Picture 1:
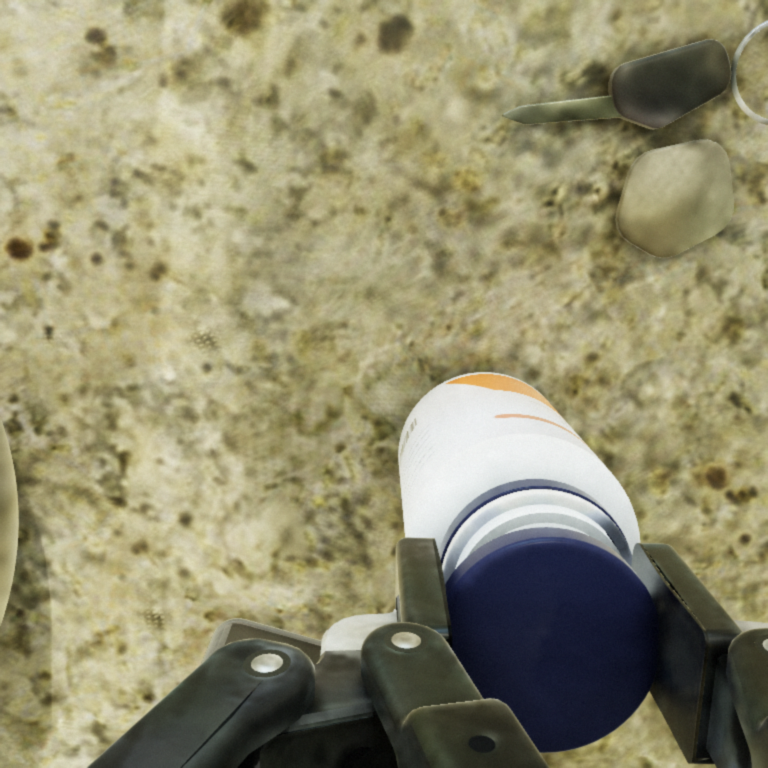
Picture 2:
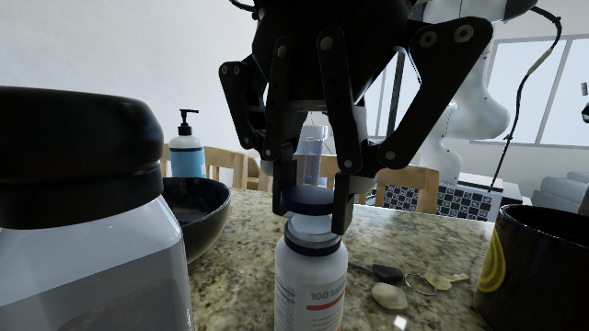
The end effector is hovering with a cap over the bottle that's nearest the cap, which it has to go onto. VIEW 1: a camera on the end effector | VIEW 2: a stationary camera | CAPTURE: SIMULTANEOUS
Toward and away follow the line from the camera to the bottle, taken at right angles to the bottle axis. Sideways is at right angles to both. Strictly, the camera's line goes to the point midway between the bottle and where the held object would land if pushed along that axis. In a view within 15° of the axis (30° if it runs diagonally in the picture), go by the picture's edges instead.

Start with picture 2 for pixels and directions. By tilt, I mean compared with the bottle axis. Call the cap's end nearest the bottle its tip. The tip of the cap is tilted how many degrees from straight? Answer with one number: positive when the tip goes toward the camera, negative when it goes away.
+2°
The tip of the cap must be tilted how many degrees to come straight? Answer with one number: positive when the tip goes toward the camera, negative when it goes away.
-2°
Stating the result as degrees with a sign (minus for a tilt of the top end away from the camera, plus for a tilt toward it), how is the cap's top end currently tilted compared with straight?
-2°
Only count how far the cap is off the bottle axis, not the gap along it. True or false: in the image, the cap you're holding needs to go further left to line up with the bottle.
False
